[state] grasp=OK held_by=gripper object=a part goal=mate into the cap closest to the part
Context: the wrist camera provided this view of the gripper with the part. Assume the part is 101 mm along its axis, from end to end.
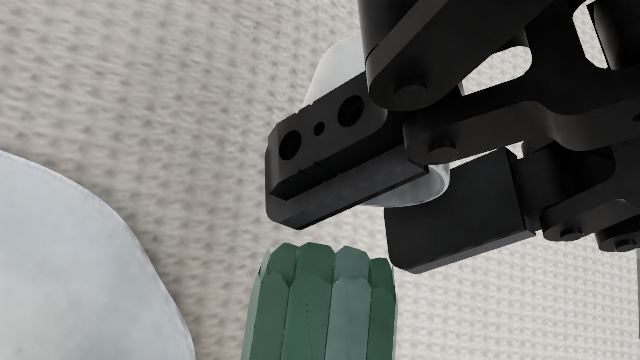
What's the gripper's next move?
Move the part 7.5 mm to the right and 2.2 mm further from the camera. Then push it straight in.

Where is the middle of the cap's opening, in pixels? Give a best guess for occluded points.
(368, 181)

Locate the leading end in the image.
(329, 260)

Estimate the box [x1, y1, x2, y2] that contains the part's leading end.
[264, 240, 394, 278]

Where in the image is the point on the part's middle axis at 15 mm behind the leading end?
(322, 326)

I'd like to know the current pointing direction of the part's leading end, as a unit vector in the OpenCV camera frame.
[0.11, -0.92, 0.38]

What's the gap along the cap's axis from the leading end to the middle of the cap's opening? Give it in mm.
21.3 mm

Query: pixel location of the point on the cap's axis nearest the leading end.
(361, 266)

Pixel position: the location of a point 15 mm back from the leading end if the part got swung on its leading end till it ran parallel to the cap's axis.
(322, 327)

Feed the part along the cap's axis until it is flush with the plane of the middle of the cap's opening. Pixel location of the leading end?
(338, 175)
